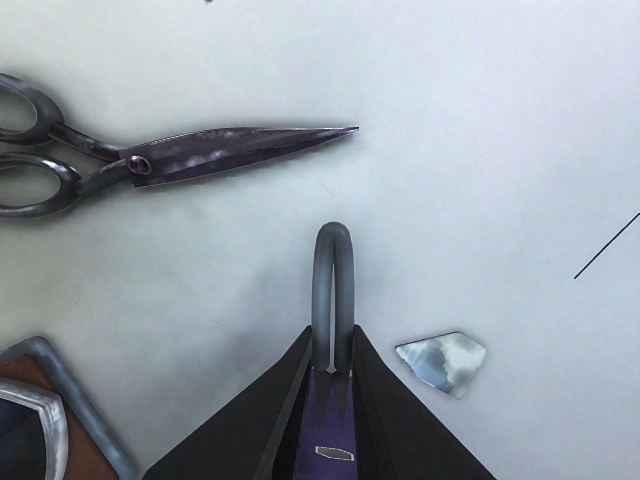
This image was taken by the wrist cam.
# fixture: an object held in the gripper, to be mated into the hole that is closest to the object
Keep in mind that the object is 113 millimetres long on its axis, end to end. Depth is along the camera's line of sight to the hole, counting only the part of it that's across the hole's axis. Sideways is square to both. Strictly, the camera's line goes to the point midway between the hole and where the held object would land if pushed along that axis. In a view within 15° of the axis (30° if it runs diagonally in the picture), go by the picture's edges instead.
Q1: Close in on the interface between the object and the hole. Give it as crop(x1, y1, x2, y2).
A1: crop(260, 340, 390, 470)
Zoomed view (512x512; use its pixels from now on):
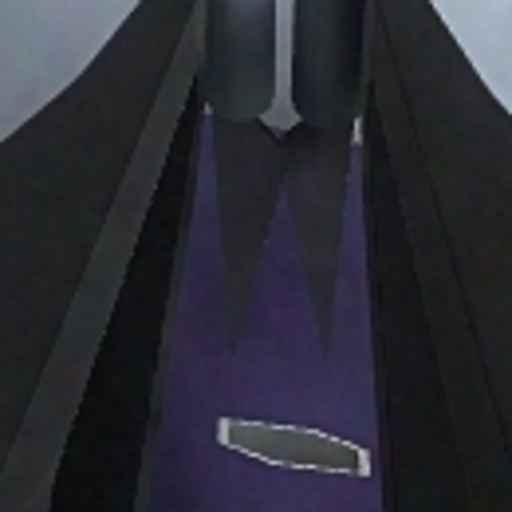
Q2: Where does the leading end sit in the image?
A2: (279, 362)
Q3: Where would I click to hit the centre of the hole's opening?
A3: (294, 446)
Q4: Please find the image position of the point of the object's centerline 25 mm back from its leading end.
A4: (281, 208)
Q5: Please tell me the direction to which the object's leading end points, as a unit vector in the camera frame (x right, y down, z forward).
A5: [0.00, 0.98, 0.21]
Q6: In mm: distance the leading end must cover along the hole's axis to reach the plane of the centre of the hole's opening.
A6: 4.7 mm
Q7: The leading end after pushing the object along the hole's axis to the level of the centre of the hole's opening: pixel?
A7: (270, 388)
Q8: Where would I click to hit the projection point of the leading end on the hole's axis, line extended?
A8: (304, 419)
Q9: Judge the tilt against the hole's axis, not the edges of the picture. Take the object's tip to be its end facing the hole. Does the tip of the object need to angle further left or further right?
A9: Further left
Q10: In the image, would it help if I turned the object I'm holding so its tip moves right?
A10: No
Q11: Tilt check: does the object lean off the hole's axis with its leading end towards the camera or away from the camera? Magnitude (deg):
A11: 6° away
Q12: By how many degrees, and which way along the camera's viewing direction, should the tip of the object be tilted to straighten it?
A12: 6° toward the camera
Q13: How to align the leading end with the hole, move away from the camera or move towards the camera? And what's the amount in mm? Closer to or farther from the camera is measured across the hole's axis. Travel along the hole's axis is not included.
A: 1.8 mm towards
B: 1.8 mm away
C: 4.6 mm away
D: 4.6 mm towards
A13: D
